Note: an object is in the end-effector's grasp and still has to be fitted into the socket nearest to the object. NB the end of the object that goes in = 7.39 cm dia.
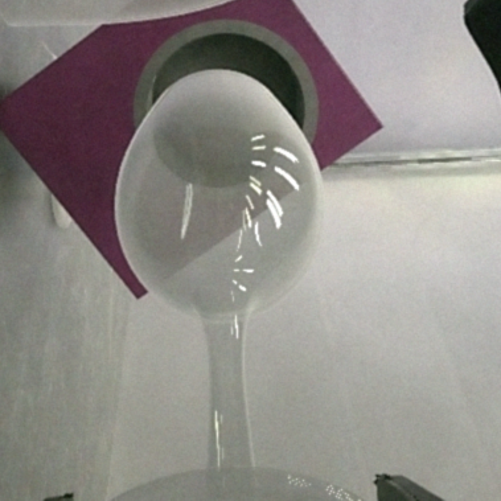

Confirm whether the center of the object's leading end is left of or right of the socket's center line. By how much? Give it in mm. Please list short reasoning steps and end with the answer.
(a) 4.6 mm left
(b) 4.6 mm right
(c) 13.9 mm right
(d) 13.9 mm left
Leading end at (216, 132), socket at (225, 112)
Gap along the axis ≈ 25.9 mm
Pushed straight in, it lands at (216, 119)
Its miss has a component of 9.5 px left
Scale that way ≈ 2.06 px/mm
Offset = 9.5 / 2.06 = 4.6 mm
=> a
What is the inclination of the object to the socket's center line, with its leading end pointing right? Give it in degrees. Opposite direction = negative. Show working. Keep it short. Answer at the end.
Leading end at (216, 132)
50 mm back along its center line: (219, 192)
If it were straight, that would be at (218, 163)
The difference has a component of 1.6 px right
At about 2.63 px/mm, that's 1.6 / 2.63 = 0.6 mm
Its tail end leans asin(0.6 / 50) = 1° that way, so its leading end points left
=> -1
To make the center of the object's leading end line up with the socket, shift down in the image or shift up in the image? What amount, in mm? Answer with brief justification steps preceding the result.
Leading end at (216, 132), socket at (225, 112)
Gap along the axis ≈ 25.9 mm
Pushed straight in, it lands at (216, 119)
Its miss has a component of 7.9 px down in the image
Scale that way ≈ 2.02 px/mm
Offset = 7.9 / 2.02 = 3.9 mm
=> up, 3.9 mm
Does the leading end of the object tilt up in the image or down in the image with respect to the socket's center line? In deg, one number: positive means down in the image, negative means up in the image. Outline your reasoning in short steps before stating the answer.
Leading end at (216, 132)
50 mm back along its center line: (219, 192)
If it were straight, that would be at (218, 163)
The difference has a component of 30.7 px down in the image
At about 2.54 px/mm, that's 30.7 / 2.54 = 12.1 mm
Its tail end leans asin(12.1 / 50) = 14° that way, so its leading end points up in the image
=> -14
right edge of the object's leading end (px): (285, 132)
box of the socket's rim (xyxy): [147, 33, 304, 187]
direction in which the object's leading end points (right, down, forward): [-0.01, -0.39, 0.92]
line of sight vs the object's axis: 27°
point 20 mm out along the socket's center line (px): (226, 120)
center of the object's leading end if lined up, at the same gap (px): (227, 123)
